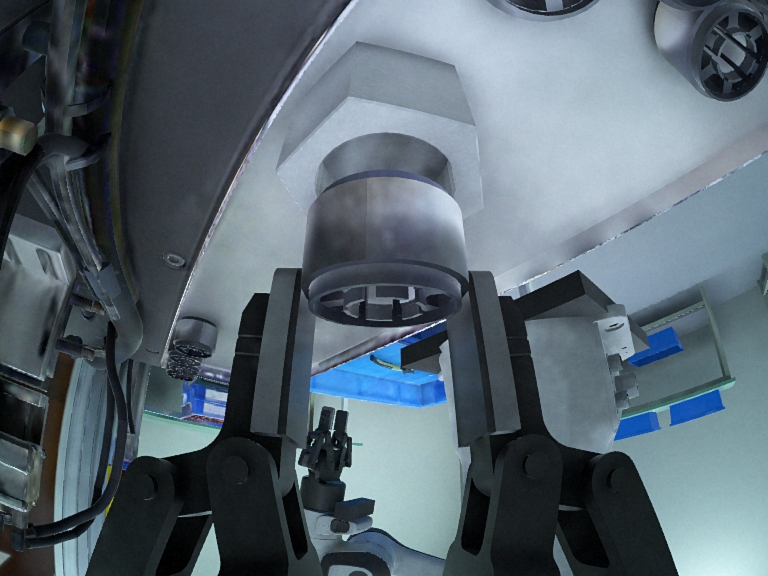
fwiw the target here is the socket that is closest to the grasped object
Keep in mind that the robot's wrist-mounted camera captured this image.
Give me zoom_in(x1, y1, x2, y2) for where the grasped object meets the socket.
zoom_in(150, 0, 540, 390)
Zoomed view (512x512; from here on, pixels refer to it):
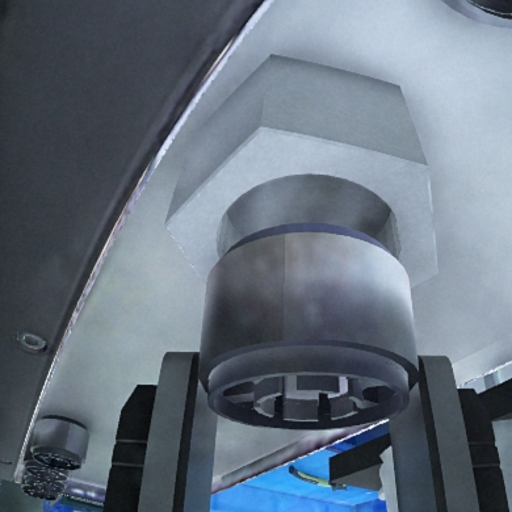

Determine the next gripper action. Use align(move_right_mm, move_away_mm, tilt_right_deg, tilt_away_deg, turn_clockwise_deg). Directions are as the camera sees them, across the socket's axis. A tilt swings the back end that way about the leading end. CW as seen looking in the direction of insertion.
align(0.3, 4.1, 0, -9, 0)

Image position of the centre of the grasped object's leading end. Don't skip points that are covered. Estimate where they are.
x=307, y=278

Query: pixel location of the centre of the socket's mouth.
x=309, y=248

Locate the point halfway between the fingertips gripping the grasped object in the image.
x=306, y=407

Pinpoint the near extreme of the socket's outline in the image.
x=308, y=173

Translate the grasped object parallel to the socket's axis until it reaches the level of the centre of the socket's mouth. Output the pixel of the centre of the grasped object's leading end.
x=307, y=234
